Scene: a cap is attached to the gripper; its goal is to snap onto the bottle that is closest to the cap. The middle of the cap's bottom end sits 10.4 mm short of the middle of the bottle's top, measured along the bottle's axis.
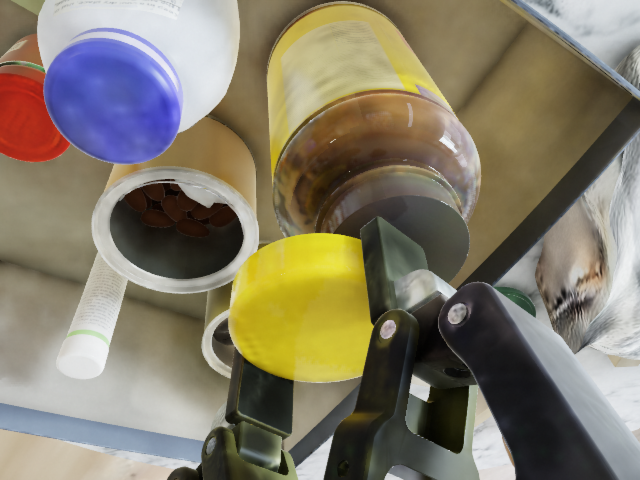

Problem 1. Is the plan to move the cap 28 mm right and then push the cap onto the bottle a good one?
Not yet. Swing the cap's tail end 6 degrees right and 3 degrees closer to the camera, pivoting on its leading end. Then make that move, and slide it straight on.

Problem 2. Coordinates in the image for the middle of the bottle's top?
(398, 256)

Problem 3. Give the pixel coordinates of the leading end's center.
(319, 297)

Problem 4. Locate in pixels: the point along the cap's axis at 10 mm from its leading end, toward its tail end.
(319, 322)

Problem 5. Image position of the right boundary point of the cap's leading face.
(408, 284)

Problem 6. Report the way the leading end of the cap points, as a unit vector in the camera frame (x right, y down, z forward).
[-0.01, -0.69, 0.72]

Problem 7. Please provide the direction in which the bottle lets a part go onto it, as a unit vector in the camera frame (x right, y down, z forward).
[-0.10, -0.64, 0.77]

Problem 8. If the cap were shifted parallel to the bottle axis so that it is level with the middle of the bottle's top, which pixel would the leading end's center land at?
(316, 275)

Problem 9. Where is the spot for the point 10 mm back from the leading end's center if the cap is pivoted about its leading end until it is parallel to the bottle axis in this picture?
(322, 320)
